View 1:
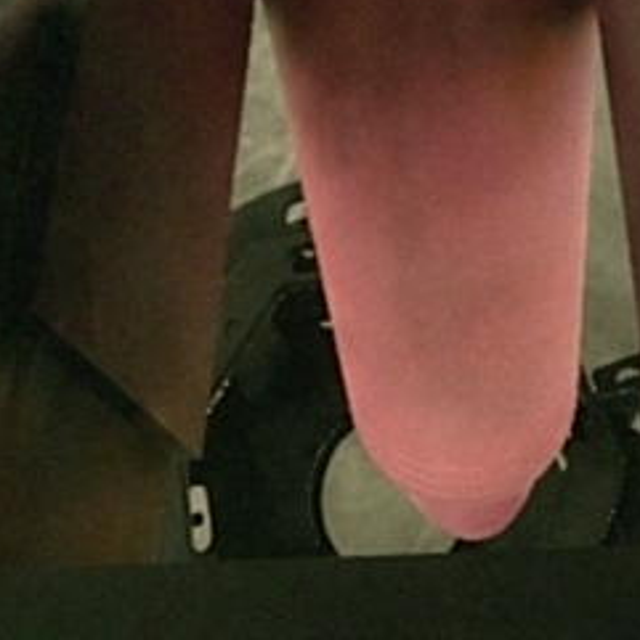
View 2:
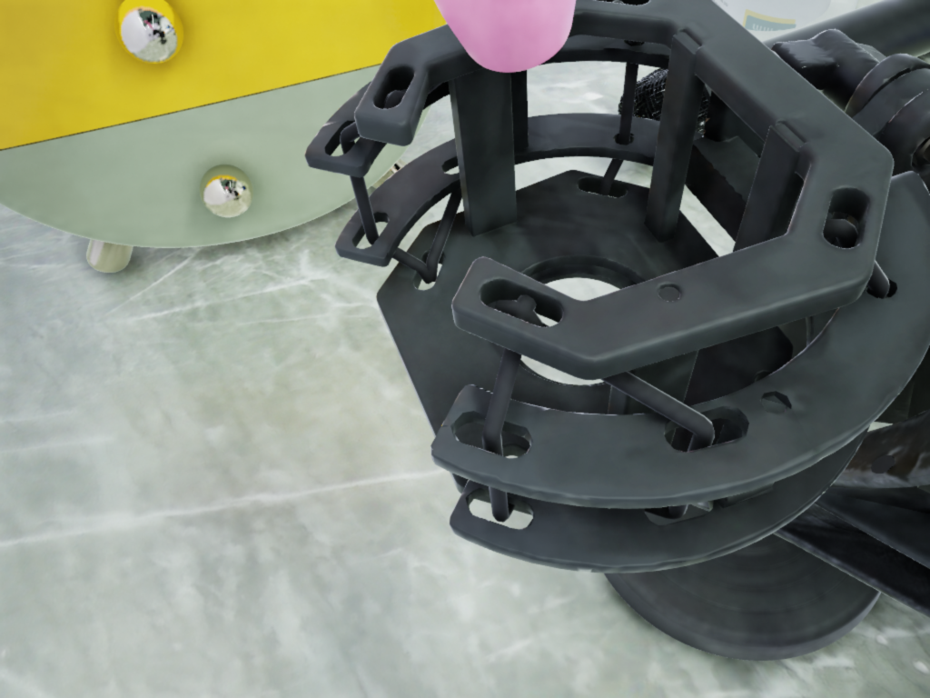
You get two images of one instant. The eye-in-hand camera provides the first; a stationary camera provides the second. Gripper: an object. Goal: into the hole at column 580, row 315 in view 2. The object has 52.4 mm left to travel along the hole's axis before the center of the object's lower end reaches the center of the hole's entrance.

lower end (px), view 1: (471, 484)
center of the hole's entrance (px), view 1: (391, 493)
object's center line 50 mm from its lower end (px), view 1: (460, 340)
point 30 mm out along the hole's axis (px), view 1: (382, 470)
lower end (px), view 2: (517, 34)
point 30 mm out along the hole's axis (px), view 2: (583, 202)
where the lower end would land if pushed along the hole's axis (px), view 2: (530, 267)
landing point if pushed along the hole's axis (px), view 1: (474, 522)

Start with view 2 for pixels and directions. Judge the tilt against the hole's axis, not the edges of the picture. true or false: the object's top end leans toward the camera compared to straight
true

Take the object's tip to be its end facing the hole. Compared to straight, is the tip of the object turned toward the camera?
No

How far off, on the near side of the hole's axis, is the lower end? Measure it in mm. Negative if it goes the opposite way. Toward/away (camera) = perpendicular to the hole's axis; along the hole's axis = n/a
-13

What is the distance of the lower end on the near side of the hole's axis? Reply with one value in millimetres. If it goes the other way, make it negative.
-13

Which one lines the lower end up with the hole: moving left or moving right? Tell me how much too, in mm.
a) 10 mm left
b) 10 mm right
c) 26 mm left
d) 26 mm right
b
